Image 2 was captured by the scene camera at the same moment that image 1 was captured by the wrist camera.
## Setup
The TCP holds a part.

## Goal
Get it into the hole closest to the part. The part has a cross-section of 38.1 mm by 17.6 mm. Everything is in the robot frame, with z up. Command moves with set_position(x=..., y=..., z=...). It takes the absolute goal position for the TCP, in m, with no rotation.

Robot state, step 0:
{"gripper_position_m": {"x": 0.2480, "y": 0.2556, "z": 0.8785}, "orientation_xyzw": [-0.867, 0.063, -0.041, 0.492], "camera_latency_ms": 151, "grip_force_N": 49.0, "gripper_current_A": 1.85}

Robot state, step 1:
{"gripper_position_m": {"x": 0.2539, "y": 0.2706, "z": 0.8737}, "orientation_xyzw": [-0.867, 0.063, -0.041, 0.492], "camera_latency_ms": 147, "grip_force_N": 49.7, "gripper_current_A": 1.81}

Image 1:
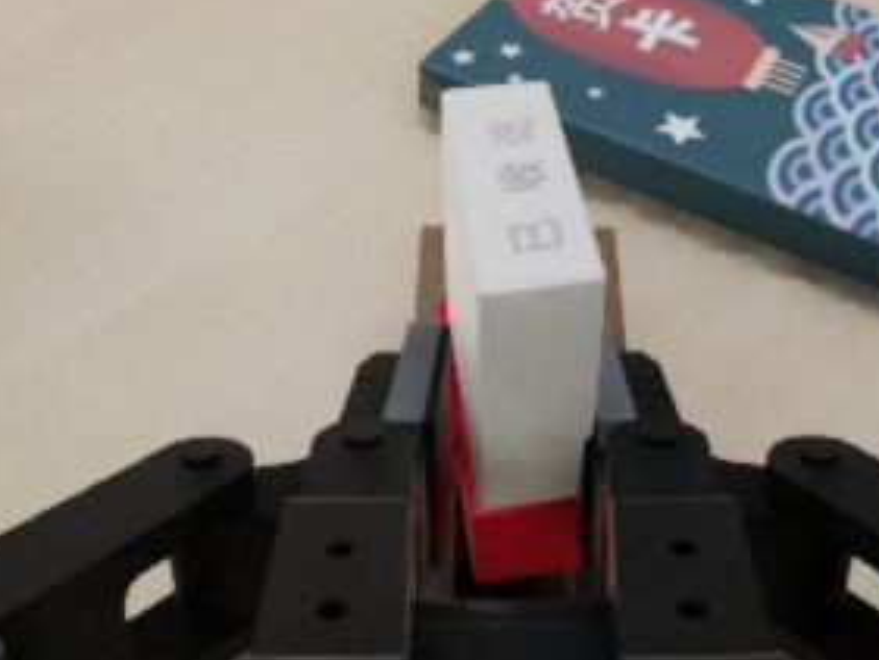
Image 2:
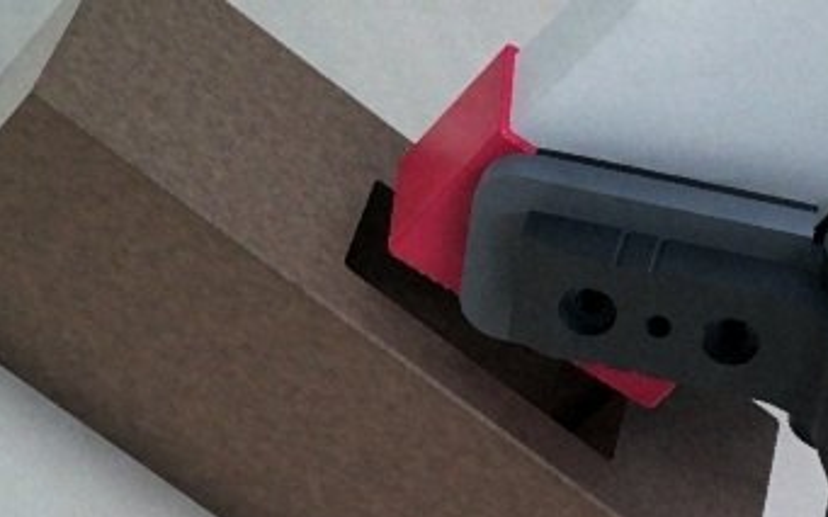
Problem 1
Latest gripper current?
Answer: 1.81 A
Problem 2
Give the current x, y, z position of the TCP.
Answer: {"x": 0.2539, "y": 0.2706, "z": 0.8737}
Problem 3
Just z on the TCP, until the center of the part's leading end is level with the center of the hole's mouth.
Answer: set_position(x=0.2539, y=0.2706, z=0.8674)
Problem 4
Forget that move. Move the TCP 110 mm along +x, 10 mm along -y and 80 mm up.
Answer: set_position(x=0.3639, y=0.2606, z=0.9537)
